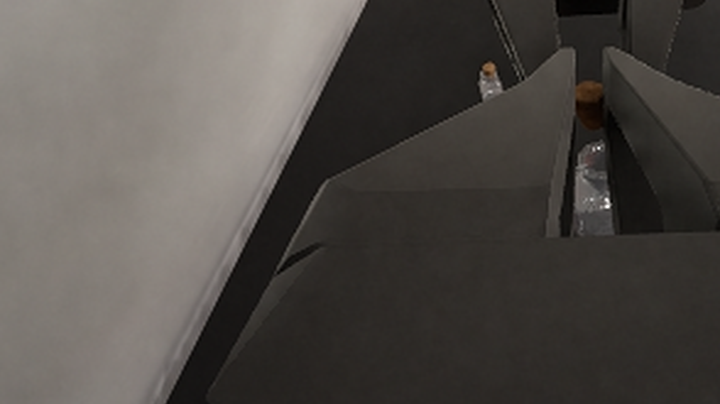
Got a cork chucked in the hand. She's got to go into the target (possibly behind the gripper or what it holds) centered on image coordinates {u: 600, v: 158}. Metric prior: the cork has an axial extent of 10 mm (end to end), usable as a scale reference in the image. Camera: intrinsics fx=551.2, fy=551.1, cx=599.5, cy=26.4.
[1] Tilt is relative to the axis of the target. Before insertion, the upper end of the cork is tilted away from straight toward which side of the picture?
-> Left

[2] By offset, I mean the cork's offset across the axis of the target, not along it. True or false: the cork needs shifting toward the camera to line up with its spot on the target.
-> True

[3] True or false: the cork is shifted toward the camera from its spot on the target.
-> False

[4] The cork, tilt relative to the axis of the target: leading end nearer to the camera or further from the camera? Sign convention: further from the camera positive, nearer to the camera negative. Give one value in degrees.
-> -4.4

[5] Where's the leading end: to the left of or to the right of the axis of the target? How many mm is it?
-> 1.1 mm left

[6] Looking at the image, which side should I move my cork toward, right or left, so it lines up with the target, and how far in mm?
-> Right, 1.1 mm

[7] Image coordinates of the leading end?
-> (594, 124)

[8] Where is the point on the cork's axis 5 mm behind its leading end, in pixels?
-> (590, 107)

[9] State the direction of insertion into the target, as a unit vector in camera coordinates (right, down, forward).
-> [0.03, 0.80, 0.60]

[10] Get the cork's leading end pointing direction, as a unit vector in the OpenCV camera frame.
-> [0.15, 0.83, 0.53]

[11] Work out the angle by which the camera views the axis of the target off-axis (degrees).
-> 39.8

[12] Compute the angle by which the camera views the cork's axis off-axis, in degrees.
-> 48.0

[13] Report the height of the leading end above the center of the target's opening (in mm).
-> 4.0

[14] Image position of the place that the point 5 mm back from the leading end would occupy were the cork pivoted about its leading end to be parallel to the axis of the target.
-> (593, 108)

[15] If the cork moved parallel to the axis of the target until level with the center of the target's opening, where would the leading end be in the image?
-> (594, 136)
